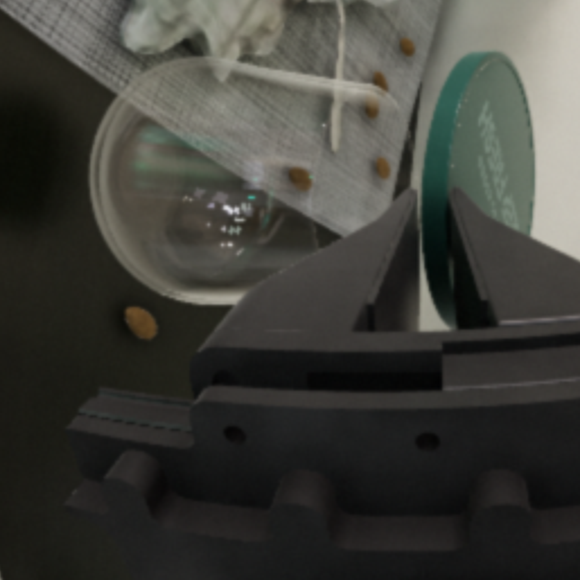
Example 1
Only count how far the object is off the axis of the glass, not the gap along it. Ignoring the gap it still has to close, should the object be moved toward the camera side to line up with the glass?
Yes

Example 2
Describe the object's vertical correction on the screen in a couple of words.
Move it down

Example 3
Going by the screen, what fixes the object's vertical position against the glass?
Bring it lower

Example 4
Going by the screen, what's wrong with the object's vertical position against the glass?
It's high
